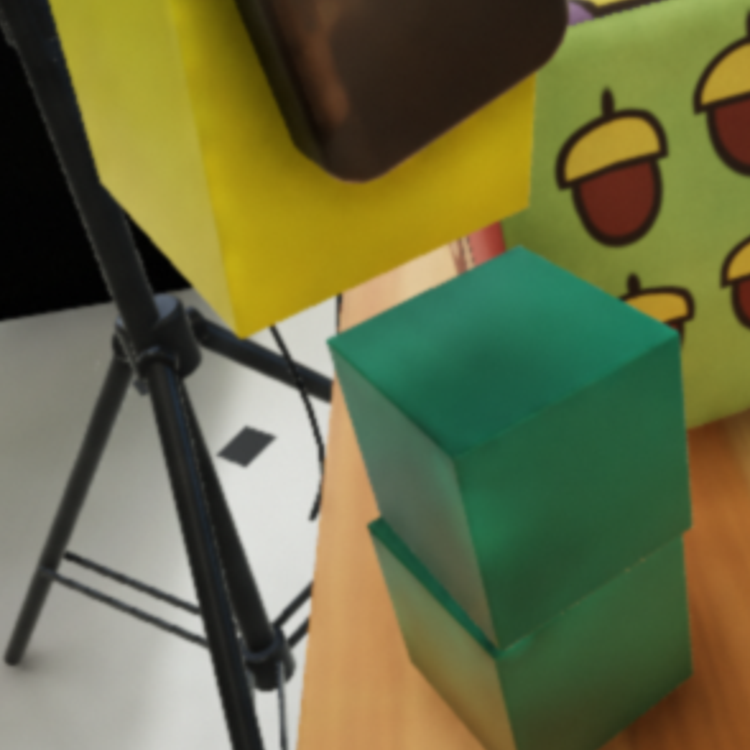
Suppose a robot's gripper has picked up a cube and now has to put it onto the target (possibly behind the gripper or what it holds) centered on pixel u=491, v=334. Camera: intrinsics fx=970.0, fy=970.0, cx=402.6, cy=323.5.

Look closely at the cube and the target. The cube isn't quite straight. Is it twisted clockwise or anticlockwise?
anticlockwise
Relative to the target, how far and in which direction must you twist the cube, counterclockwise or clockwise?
Twist it 4° clockwise.
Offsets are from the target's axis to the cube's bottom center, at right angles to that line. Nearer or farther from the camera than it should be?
nearer
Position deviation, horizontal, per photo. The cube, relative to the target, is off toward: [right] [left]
Left
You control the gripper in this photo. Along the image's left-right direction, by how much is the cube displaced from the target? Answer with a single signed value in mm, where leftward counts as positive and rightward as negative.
+14.8 mm
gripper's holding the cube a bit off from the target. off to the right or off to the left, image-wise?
to the left
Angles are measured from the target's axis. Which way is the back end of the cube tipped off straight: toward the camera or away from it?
The back end is tipped toward the camera.
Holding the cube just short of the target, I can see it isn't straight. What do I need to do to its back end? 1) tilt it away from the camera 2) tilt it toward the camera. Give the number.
1
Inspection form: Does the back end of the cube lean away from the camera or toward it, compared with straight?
The back end leans 9° toward the camera.
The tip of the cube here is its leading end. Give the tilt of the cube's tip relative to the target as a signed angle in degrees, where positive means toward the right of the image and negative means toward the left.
-9°
